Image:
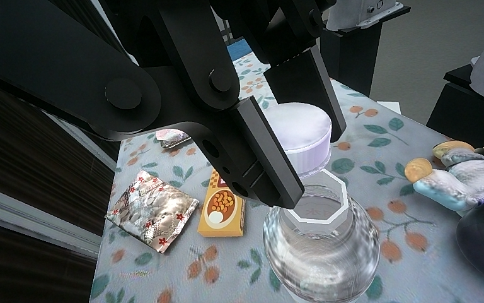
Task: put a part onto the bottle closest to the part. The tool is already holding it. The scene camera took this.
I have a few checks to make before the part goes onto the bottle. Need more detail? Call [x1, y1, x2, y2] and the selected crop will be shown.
[210, 80, 380, 250]
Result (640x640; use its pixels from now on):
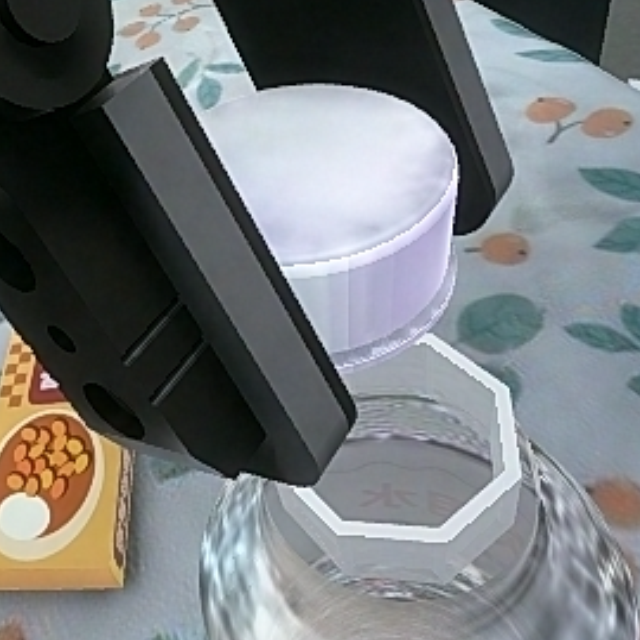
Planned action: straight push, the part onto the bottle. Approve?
No. Swing the part's rear end 4° to the left and 5° toward the viewer, pivoting on its lower end. Shift the part 7 mm to the right and 13 mm toward the viewer. Then push it straight on.
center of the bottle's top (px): (387, 425)
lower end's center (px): (296, 266)
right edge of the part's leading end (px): (452, 252)
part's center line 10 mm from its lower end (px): (290, 192)
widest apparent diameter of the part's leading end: 303 px
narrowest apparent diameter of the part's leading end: 201 px
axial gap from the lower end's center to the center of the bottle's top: 12 mm
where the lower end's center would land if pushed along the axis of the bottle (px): (309, 334)
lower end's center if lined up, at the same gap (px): (381, 358)
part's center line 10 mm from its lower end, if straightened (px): (283, 198)
